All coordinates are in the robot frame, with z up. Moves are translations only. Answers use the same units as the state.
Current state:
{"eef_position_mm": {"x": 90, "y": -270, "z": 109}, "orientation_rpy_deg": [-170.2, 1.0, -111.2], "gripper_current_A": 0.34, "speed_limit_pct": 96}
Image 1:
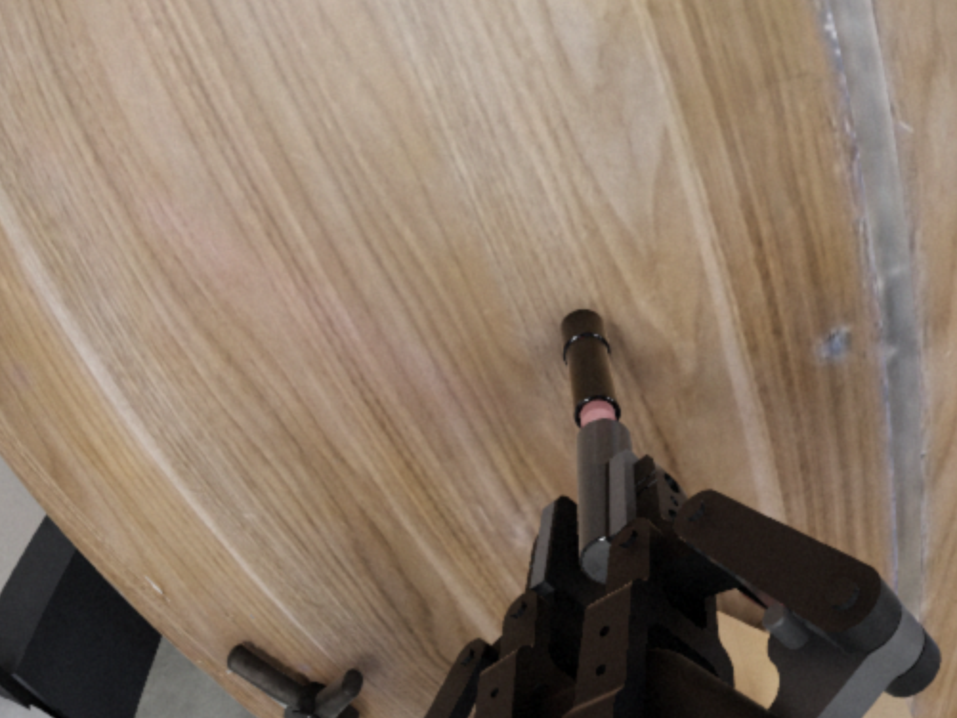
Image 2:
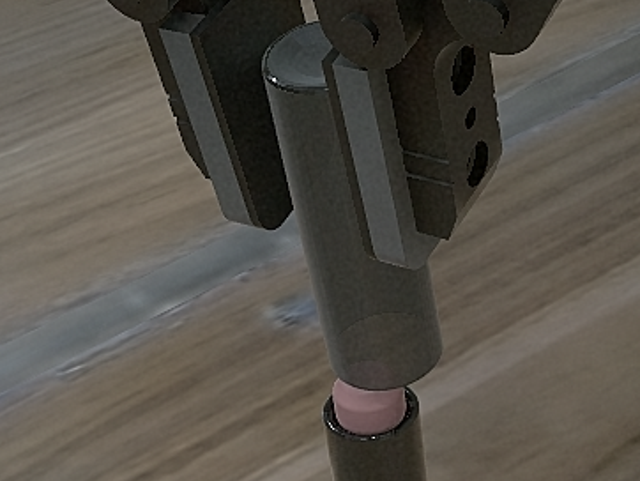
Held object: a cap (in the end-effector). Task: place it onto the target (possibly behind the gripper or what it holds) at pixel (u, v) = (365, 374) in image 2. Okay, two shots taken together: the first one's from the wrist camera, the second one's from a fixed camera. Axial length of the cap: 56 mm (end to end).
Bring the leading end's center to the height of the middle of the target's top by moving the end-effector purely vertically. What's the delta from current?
{"x": 0, "y": 0, "z": -3}
